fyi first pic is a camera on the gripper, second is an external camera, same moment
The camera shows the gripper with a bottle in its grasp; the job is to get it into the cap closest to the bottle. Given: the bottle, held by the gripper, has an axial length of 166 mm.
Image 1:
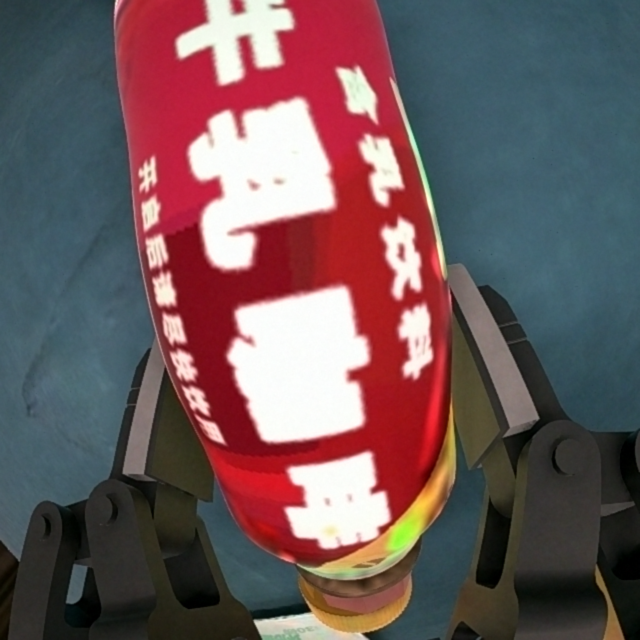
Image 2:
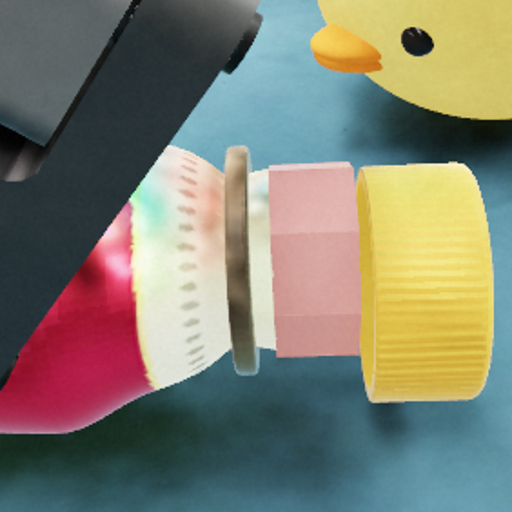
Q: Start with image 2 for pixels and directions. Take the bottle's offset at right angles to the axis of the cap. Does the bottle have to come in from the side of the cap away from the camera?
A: Yes

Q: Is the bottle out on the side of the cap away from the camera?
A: Yes

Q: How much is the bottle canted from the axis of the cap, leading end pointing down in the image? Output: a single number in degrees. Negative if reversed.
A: 0
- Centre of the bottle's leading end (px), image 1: (364, 573)
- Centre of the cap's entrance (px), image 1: (353, 569)
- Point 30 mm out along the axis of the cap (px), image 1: (336, 512)
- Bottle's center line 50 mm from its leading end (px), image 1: (336, 457)
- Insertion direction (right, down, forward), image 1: [0.21, 0.95, 0.22]
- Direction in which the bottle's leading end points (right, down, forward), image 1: [0.20, 0.96, 0.21]
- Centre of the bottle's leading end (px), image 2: (353, 255)
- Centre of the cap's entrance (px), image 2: (364, 283)
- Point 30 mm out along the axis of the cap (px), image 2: (174, 290)
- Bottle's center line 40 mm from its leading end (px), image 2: (105, 265)
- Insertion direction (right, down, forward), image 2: [1.00, -0.04, -0.07]
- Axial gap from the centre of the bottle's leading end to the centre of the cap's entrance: 1.3 mm
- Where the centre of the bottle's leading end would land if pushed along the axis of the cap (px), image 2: (362, 255)
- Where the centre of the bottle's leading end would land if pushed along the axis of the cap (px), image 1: (364, 575)
